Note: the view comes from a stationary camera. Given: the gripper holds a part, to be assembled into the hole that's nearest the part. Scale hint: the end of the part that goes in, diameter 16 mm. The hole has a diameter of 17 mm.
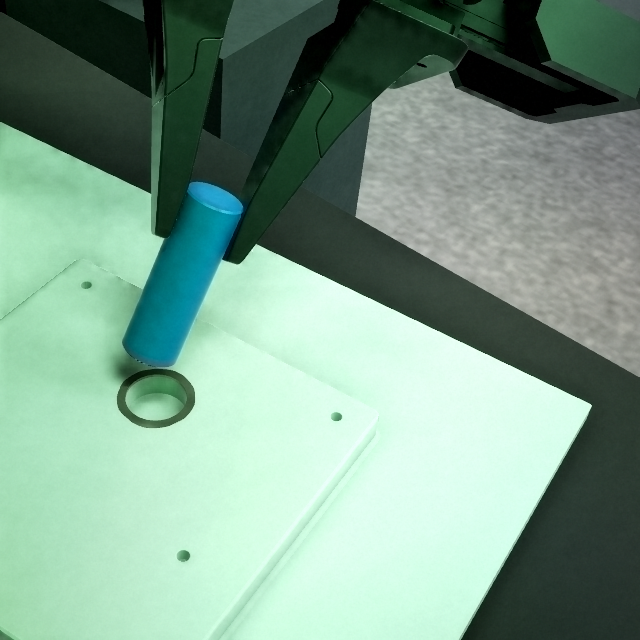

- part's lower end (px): (149, 351)
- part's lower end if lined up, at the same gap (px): (155, 367)
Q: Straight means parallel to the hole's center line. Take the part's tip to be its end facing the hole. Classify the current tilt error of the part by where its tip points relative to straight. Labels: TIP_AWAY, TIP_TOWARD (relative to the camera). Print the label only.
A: TIP_TOWARD
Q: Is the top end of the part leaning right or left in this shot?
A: Right.
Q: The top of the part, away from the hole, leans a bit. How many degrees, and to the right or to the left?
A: 21.4° to the right
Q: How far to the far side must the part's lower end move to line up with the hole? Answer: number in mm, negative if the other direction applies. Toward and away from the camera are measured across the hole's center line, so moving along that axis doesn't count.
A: -6.0
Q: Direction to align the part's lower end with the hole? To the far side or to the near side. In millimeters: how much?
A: 6.0 mm to the near side
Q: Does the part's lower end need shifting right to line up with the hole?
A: yes
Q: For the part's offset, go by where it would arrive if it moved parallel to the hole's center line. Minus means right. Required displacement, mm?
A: -1.6 mm
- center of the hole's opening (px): (156, 397)
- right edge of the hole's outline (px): (187, 395)
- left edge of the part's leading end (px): (121, 343)
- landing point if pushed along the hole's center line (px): (150, 381)
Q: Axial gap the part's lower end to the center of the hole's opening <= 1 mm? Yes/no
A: no
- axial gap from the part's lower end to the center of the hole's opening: 12.3 mm
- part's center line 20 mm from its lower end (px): (175, 291)
